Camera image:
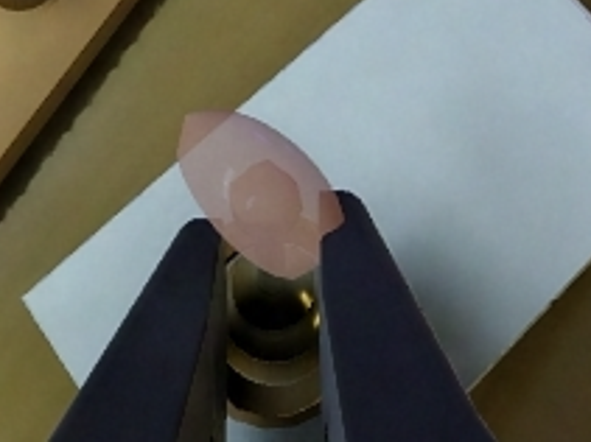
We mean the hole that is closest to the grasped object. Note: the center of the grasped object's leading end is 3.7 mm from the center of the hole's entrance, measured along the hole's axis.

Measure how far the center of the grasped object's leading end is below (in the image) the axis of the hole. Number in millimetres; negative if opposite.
0

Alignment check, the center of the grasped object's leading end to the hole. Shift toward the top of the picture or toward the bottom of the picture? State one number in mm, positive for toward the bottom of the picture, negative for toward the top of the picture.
0

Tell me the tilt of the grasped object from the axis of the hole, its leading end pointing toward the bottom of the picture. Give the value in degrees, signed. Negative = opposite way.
17

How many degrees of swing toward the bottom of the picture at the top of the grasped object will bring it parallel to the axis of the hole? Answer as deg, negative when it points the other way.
17

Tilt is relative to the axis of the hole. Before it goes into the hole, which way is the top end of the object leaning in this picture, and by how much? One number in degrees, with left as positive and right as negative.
2°

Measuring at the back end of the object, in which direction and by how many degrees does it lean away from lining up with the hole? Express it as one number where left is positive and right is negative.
+2°

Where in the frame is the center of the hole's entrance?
(272, 315)

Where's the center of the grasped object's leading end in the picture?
(276, 316)

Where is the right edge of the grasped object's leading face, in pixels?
(339, 315)

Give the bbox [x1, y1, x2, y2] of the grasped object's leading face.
[213, 250, 338, 386]

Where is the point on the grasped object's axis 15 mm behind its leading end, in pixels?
(269, 243)

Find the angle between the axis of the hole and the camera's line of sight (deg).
3

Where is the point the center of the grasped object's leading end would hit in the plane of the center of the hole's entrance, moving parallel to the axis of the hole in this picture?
(276, 318)

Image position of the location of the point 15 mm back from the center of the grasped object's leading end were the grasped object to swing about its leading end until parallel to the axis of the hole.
(276, 303)
